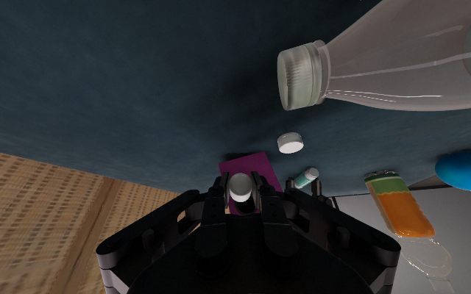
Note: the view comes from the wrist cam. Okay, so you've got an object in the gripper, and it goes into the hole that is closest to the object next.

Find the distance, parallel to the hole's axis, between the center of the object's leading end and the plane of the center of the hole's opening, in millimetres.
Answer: Unclear when looking along the axis: about 19 to 39 mm. A look from the side would help.

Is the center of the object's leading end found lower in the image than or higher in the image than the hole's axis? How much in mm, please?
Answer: higher, 9.5 mm

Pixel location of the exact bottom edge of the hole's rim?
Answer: (246, 213)

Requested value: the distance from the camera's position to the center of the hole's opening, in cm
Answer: 19.3 cm

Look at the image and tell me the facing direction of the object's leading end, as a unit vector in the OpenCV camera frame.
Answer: [0.02, 0.57, 0.82]

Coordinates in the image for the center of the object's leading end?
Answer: (240, 191)

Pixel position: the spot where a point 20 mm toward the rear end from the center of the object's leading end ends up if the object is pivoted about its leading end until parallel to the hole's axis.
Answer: (240, 186)

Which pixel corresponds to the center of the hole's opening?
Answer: (246, 202)

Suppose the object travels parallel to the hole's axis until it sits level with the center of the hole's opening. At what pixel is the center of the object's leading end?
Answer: (240, 194)

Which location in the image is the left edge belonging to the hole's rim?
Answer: (236, 202)
